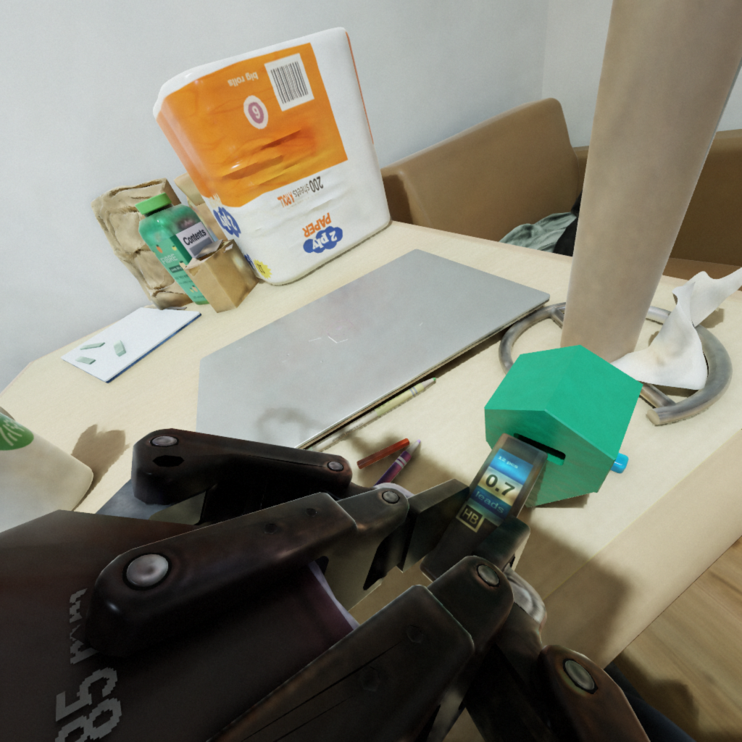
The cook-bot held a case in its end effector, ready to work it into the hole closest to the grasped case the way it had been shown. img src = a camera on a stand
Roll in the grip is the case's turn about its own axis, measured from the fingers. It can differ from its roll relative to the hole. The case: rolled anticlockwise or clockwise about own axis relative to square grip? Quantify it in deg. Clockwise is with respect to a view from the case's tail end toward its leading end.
Clockwise, 5 deg

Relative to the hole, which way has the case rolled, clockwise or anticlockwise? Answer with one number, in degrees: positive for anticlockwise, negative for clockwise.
-4

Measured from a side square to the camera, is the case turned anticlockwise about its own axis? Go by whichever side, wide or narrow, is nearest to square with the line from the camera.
Yes

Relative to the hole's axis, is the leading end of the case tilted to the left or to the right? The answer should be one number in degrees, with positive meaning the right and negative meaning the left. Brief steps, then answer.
Leading end at (523, 446)
50 mm back along its center line: (464, 549)
If it were straight, that would be at (466, 550)
The difference has a component of 2.0 px to the left
At about 3.25 px/mm, that's 2.0 / 3.25 = 0.6 mm
Its tail end leans asin(0.6 / 50) = 1° that way, so its leading end points to the right
Final answer: 1

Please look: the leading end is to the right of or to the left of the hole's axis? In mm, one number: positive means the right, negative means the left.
-4.8

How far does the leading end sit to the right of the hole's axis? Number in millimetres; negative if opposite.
-4.8

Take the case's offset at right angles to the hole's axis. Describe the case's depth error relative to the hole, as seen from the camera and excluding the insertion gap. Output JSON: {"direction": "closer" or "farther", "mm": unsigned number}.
{"direction": "farther", "mm": 2.1}

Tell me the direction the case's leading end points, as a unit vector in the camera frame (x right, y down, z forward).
[0.65, -0.65, 0.40]

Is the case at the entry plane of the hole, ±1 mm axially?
Yes

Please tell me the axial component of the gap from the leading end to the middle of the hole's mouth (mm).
0.8 mm

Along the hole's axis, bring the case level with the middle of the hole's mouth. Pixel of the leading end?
(524, 445)
